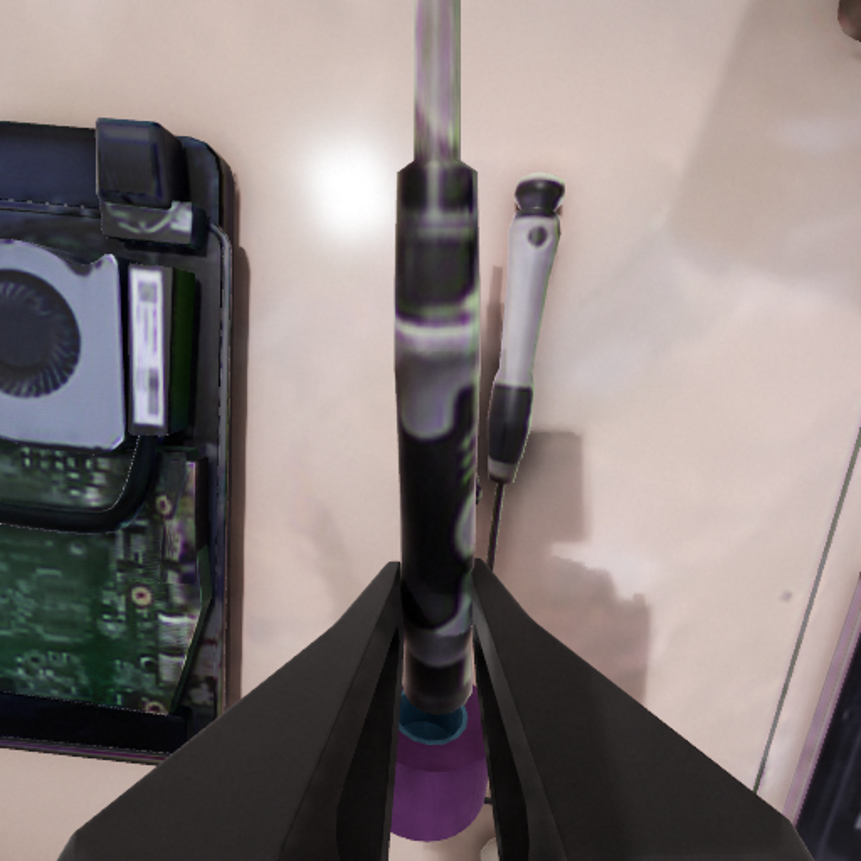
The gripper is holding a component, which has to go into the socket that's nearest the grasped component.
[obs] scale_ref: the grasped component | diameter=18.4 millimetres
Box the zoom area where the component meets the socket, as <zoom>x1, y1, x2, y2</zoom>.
<zoom>240, 400, 690, 850</zoom>
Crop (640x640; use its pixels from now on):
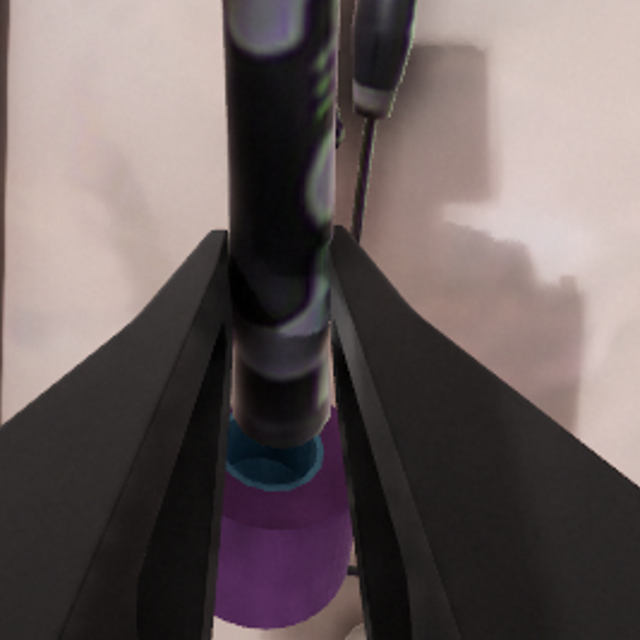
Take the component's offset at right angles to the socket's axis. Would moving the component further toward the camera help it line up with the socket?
No
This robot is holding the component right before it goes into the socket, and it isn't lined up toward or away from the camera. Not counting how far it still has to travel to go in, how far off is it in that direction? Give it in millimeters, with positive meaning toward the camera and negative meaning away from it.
+8.8 mm
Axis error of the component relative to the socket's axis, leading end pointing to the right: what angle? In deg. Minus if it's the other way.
5
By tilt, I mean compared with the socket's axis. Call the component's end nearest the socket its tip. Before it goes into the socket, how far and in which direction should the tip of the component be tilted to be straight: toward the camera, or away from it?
17° toward the camera
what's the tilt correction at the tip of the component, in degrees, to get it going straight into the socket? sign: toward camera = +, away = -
+17°
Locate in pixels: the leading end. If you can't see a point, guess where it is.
(281, 403)
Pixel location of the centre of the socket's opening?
(269, 444)
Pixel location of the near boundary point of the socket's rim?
(263, 484)
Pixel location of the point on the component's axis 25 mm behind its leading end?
(281, 307)
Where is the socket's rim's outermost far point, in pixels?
(274, 409)
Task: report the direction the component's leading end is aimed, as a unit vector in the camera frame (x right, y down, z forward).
[0.01, 0.89, 0.45]
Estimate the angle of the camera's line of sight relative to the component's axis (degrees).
34
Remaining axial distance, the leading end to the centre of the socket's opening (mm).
16.9 mm
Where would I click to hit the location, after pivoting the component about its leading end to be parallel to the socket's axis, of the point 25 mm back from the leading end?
(298, 280)
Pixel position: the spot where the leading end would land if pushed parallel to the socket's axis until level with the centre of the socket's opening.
(271, 481)
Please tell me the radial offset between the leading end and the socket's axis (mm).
8.9
